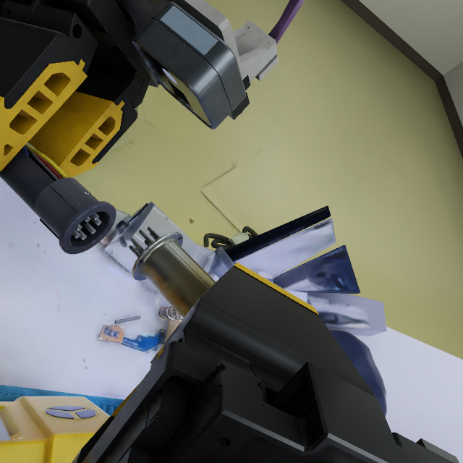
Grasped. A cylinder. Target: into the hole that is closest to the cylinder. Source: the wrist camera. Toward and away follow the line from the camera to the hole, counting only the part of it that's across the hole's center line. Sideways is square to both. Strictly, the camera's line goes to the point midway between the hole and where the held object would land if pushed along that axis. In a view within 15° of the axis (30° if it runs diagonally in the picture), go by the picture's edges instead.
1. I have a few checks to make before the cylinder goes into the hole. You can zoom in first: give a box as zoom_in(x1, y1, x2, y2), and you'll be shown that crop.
zoom_in(10, 140, 240, 370)
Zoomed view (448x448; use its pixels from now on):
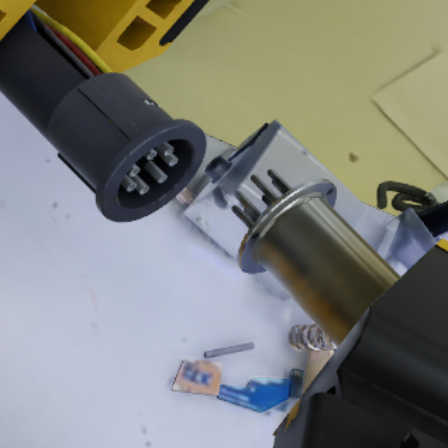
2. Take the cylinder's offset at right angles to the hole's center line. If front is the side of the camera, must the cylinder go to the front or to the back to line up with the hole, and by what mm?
To the front, 3 mm.
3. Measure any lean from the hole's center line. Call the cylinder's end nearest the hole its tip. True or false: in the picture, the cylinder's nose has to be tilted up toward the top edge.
False
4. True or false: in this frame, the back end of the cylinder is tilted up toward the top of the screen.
False
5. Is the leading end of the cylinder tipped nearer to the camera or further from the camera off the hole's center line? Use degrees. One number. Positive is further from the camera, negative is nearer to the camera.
3.4
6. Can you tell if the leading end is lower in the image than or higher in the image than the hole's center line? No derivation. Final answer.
higher
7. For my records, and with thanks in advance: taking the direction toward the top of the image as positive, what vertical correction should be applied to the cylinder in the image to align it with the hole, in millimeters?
-13 mm
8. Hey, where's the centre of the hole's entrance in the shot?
(157, 175)
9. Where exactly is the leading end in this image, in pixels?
(253, 189)
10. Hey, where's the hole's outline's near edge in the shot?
(139, 160)
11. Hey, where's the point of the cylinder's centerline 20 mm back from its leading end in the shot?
(307, 246)
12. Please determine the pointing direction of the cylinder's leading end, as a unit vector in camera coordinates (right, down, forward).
[-0.69, -0.65, 0.31]
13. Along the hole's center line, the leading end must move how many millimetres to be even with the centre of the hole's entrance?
18 mm
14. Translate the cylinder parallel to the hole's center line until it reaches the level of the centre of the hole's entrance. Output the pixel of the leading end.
(202, 141)
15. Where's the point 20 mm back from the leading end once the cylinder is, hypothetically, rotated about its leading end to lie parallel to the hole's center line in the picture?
(311, 244)
